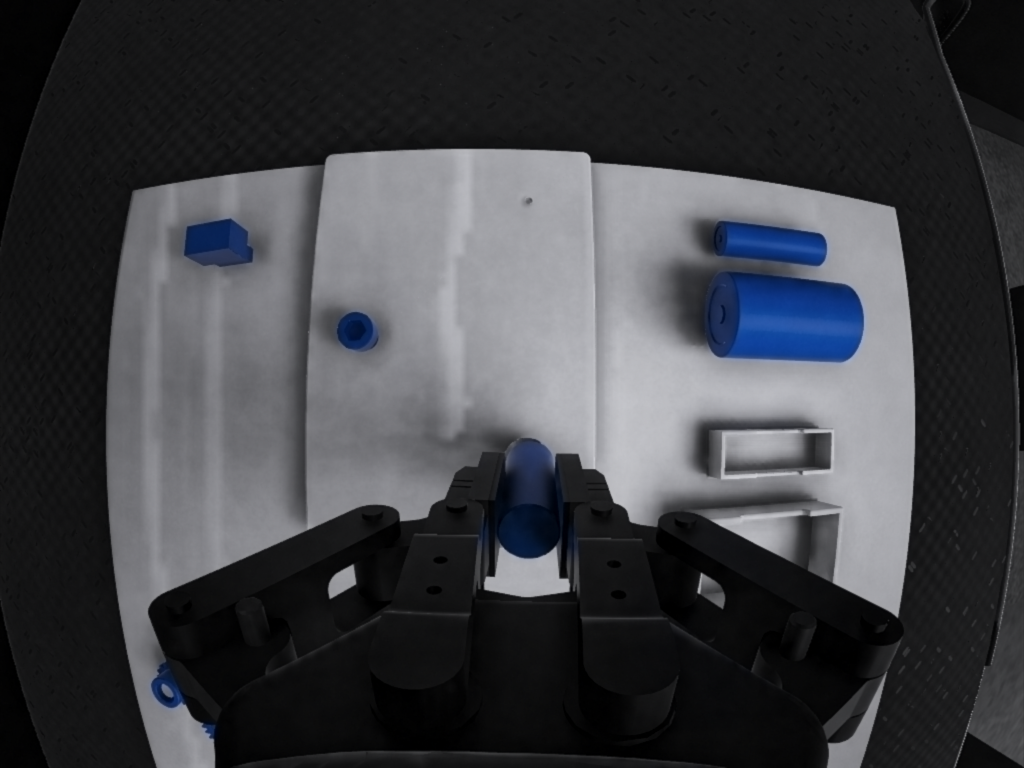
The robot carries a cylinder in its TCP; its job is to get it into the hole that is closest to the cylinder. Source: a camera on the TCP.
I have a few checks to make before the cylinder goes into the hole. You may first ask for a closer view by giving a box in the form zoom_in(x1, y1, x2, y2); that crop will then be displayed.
zoom_in(450, 390, 630, 570)
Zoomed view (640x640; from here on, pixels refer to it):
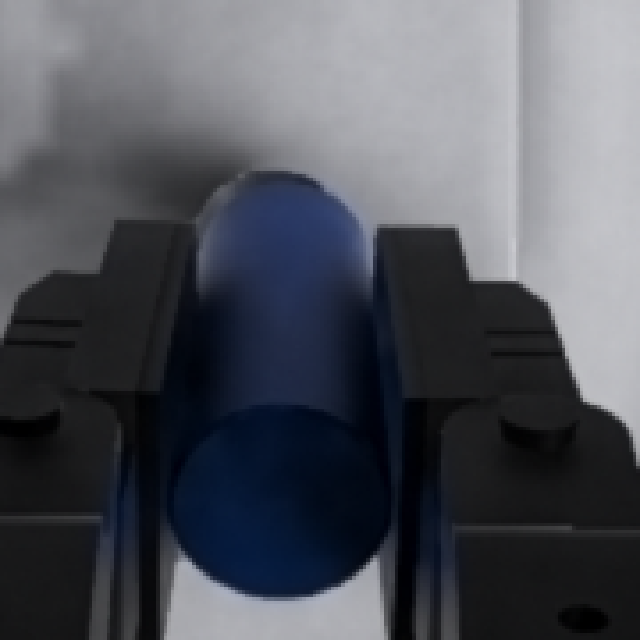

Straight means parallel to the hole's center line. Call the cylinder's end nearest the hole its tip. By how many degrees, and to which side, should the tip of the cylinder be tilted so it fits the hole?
4° to the left

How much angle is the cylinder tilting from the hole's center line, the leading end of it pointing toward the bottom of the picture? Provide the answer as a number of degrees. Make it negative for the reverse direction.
-16

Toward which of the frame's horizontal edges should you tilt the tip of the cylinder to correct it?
Toward the bottom edge

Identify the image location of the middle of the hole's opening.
[274, 255]

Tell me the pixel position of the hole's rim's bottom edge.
[274, 339]

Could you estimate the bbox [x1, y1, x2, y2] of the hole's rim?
[188, 171, 358, 339]

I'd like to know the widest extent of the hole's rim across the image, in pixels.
170

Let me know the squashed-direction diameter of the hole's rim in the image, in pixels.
166

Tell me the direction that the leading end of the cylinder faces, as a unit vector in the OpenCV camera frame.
[0.04, -0.22, 0.98]

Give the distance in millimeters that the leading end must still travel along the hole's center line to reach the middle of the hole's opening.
Hard to tell when looking along the axis: probably 0 to 19 mm. A look from the side would help.

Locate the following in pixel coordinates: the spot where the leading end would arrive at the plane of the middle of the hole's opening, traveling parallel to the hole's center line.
[281, 254]
